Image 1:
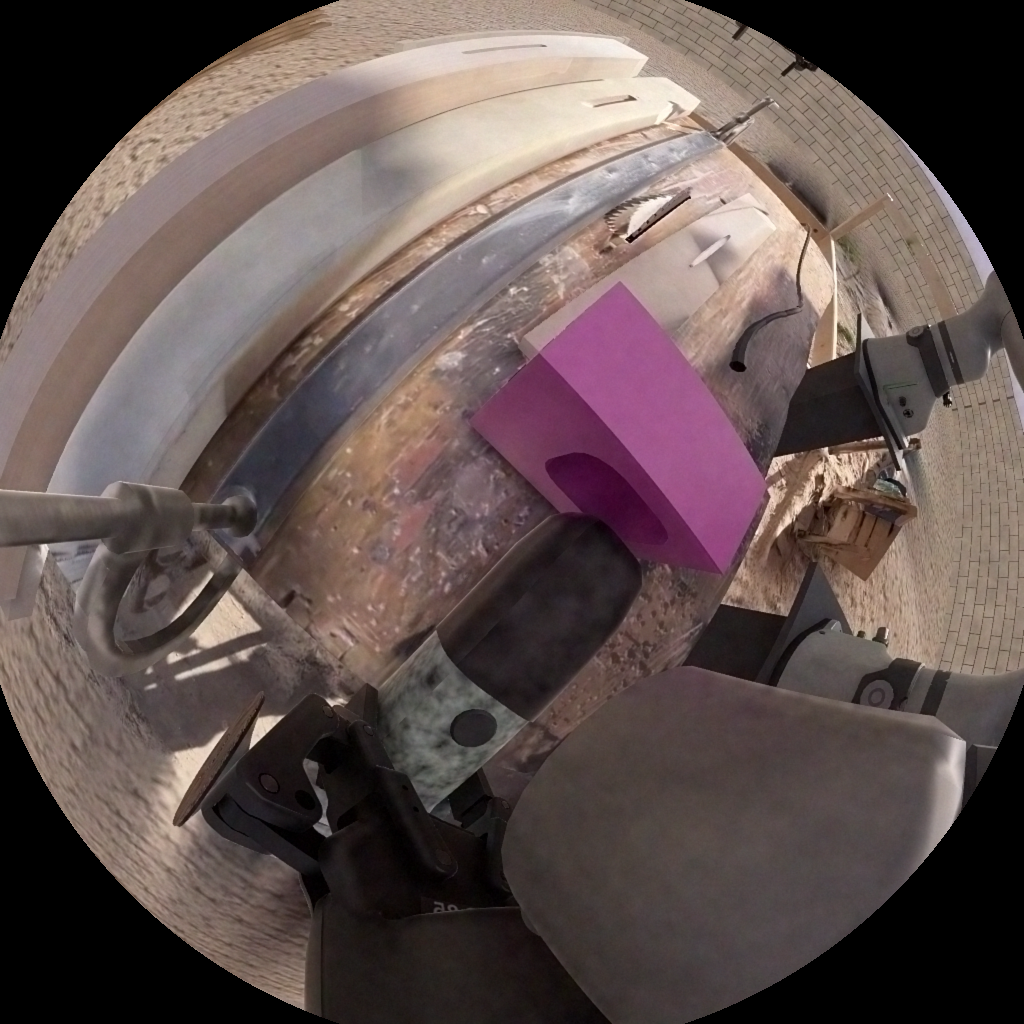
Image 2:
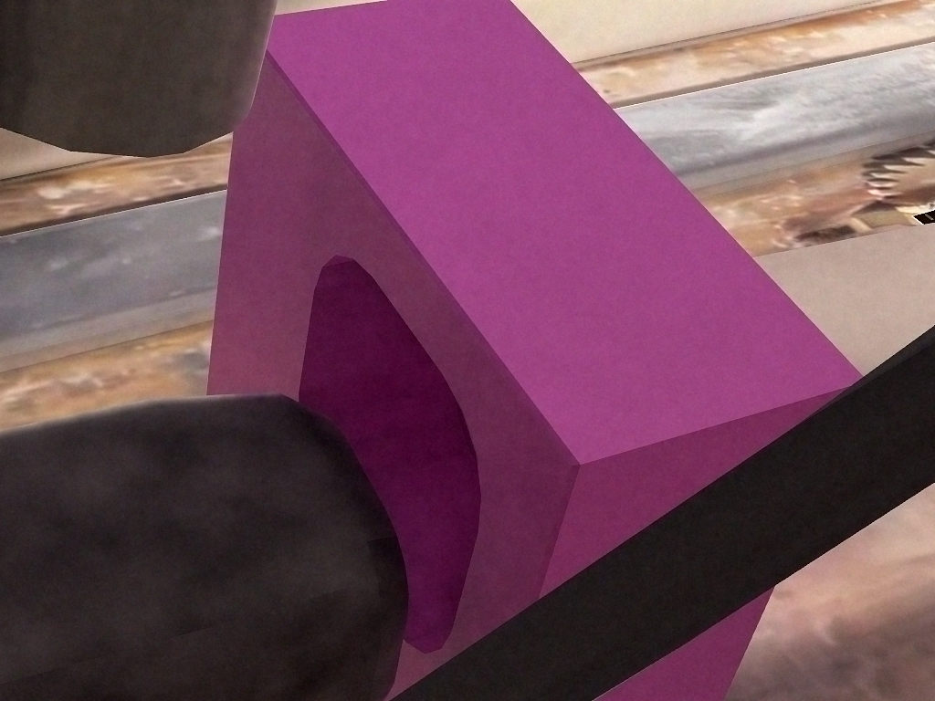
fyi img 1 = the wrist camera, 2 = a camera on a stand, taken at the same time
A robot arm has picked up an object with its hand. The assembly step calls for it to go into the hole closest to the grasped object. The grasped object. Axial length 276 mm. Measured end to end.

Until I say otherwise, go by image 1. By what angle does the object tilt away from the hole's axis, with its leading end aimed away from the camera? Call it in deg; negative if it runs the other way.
0

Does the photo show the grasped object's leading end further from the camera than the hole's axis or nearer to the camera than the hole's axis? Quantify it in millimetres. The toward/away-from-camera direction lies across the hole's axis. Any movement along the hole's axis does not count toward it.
further, 11.5 mm

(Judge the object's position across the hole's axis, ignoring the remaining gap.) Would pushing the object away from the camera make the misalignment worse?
Yes

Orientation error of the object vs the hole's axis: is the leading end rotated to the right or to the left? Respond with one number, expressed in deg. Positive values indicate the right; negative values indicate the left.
4

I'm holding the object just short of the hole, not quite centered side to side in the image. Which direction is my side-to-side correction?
Leftward.
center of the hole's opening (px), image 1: (603,501)
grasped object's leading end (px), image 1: (602,542)
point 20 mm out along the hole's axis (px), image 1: (579,533)
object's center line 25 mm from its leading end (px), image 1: (570,579)
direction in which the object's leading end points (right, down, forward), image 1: [0.68, -0.71, 0.20]
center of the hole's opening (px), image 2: (380,455)
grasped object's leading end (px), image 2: (350,555)
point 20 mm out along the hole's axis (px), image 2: (277,483)
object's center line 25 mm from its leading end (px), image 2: (210,592)
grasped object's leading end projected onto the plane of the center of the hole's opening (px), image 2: (416,536)
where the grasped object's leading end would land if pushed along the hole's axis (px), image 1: (617,522)

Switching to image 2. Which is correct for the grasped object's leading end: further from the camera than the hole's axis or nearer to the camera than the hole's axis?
nearer

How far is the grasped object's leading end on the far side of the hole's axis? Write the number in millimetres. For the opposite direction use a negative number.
-5.6
